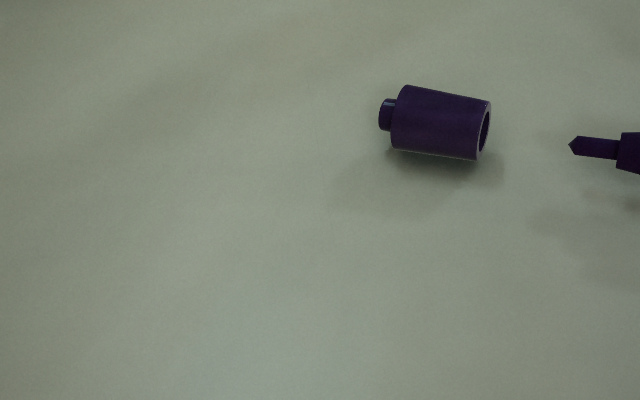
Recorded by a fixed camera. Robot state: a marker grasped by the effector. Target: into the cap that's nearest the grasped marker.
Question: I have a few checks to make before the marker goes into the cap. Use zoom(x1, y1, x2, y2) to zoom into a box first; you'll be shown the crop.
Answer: zoom(400, 10, 640, 250)
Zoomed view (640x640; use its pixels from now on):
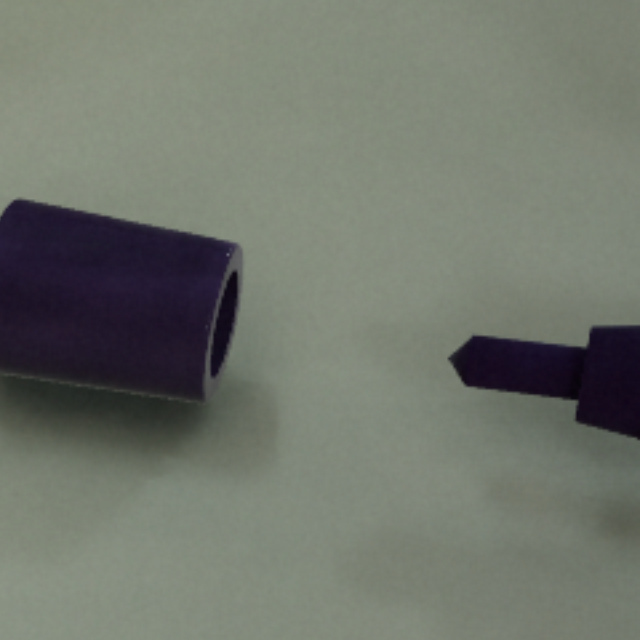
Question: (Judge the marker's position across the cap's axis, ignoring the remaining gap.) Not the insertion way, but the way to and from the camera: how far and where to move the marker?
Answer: 2.9 mm farther from the camera
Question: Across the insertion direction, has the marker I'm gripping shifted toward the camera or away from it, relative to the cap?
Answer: It has shifted toward the camera.
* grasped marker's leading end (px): [447, 358]
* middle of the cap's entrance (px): [224, 324]
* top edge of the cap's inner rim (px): [235, 269]
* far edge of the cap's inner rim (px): [232, 326]
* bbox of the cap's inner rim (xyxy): [210, 270, 238, 378]
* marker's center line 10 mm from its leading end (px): [559, 371]
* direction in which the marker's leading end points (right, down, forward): [-0.90, -0.16, 0.40]
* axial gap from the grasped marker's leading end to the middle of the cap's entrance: 21.9 mm
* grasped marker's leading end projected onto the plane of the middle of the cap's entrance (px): [221, 318]
